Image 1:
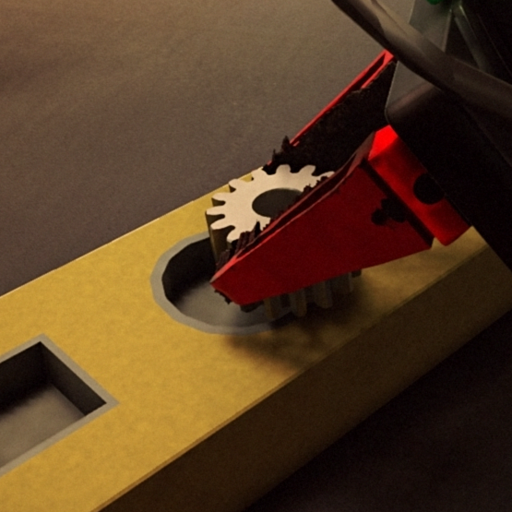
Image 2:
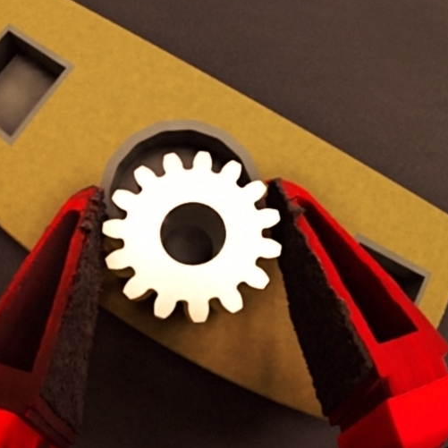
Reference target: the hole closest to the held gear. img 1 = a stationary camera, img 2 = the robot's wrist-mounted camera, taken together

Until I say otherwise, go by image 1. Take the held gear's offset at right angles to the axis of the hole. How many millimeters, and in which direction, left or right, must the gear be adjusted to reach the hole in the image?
16 mm, left
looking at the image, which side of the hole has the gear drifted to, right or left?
right
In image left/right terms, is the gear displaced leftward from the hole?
No
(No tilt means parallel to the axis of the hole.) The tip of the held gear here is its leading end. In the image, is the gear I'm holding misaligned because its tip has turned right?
Yes
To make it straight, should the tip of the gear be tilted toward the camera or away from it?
The tip should be tilted 2.0° away from the camera.
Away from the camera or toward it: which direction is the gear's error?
Toward the camera.
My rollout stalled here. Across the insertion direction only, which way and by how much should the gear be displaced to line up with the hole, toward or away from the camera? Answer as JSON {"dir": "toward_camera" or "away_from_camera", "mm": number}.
{"dir": "away_from_camera", "mm": 2}
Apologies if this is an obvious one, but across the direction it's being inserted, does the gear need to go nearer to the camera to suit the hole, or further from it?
further
